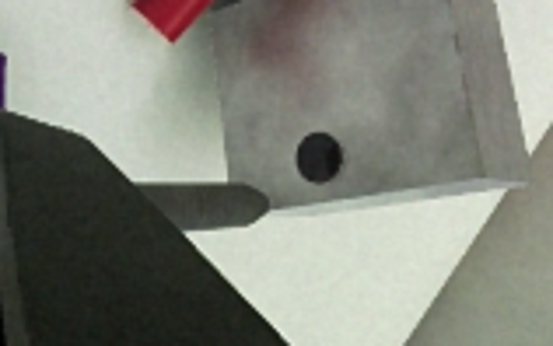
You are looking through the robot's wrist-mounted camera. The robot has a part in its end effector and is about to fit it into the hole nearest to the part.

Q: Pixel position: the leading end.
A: x=260, y=204
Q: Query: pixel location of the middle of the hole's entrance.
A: x=318, y=157
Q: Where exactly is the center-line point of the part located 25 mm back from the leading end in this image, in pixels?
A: x=171, y=208
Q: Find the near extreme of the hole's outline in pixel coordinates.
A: x=342, y=158
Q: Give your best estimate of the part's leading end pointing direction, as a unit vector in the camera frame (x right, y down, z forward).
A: [0.64, 0.08, 0.77]
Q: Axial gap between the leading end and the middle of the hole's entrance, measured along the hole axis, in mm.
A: 20.1 mm
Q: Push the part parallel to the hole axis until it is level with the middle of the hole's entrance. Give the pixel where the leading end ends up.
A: x=313, y=205
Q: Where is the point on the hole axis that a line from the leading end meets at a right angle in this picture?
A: x=265, y=151
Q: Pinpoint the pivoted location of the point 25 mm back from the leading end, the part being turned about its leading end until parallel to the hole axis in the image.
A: x=172, y=203
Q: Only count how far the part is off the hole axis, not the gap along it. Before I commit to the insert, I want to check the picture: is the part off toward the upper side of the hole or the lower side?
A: It's off toward the lower side in the picture.
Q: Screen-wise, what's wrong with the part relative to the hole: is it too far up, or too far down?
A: It's too far down on the screen.
